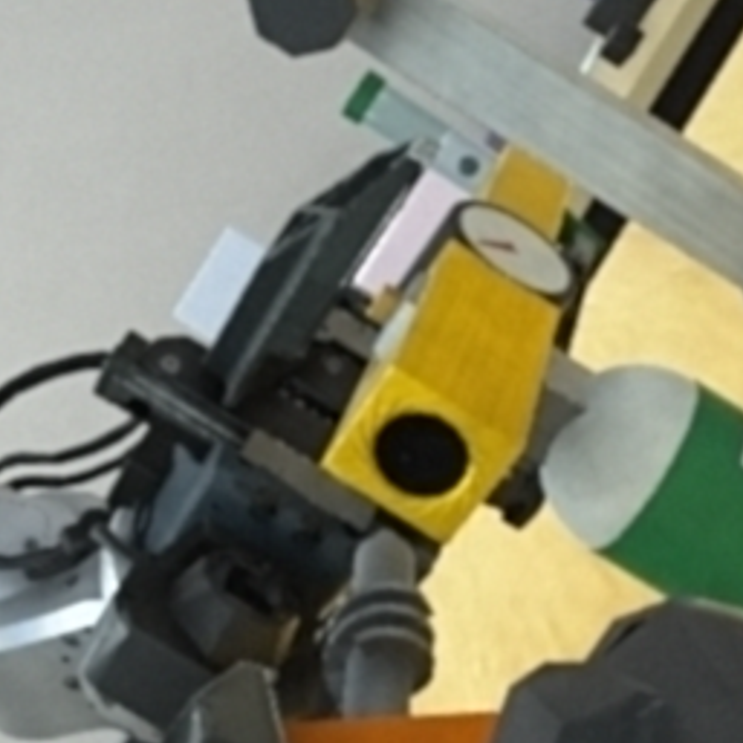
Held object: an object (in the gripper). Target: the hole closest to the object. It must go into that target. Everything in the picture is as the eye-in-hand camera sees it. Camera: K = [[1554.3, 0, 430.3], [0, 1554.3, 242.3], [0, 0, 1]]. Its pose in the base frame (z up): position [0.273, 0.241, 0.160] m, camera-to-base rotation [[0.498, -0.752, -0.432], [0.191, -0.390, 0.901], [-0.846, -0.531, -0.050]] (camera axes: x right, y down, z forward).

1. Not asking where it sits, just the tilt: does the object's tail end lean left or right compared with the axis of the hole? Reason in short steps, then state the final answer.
Leading end at (386, 538)
30 mm back along its center line: (377, 706)
If it were straight, that would be at (326, 702)
The difference has a component of 49.5 px right
At about 9.64 px/mm, that's 49.5 / 9.64 = 5.1 mm
Its tail end leans asin(5.1 / 30) = 10° that way, so its leading end points left
So: Right
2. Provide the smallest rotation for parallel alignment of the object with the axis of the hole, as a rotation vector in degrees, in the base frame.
[-9, 0, -5]
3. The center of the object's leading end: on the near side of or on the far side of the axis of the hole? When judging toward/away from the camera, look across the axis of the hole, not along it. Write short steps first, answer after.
Leading end at (386, 538), hole at (419, 457)
Gap along the axis ≈ 15.6 mm
Pushed straight in, it lands at (411, 470)
Its miss has a component of 15.9 px to the far side
Scale that way ≈ 6.46 px/mm
Offset = 15.9 / 6.46 = 2.5 mm
So: Far side
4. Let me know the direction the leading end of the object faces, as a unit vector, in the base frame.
[-0.09, 0.98, 0.17]
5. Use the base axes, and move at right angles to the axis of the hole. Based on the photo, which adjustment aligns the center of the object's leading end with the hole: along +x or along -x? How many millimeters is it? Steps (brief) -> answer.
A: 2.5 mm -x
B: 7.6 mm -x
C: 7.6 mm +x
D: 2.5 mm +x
Move right ≈ 0.5 mm, along [0.23, 0.01, -0.97]
Move to the far side ≈ -2.5 mm, along [-0.97, 0.00, -0.23]
x: 0.5 × 0.23 + -2.5 × -0.97 = 2.5 mm
So: D
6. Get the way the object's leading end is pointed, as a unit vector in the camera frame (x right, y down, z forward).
[0.00, -0.41, 0.91]
